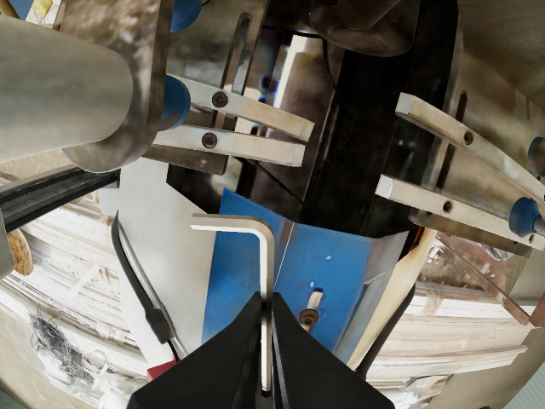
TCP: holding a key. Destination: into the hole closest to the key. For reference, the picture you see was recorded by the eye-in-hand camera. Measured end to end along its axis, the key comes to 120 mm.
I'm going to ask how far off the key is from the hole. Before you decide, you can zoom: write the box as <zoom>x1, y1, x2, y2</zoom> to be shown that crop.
<zoom>230, 309, 330, 409</zoom>
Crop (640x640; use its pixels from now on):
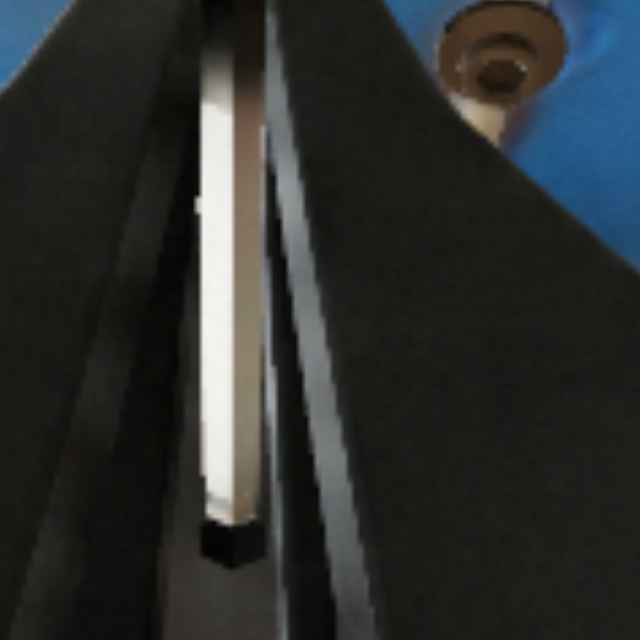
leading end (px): [232, 510]
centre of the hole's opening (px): [232, 540]
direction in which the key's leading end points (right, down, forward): [-0.02, 0.90, 0.43]
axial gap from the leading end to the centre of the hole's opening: 0.5 mm
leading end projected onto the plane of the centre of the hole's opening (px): [232, 513]
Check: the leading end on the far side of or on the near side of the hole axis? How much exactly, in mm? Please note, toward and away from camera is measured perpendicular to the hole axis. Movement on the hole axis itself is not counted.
far side, 3.4 mm
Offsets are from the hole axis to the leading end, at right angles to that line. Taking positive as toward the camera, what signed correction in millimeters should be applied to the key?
+3.4 mm
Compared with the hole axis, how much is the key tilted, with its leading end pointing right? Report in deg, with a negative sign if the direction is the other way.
0
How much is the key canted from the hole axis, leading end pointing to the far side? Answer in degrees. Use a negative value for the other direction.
+9
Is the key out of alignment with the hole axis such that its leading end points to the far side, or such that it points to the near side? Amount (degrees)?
far side, 9°
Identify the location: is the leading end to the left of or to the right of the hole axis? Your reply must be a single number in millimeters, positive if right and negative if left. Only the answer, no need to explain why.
0.0
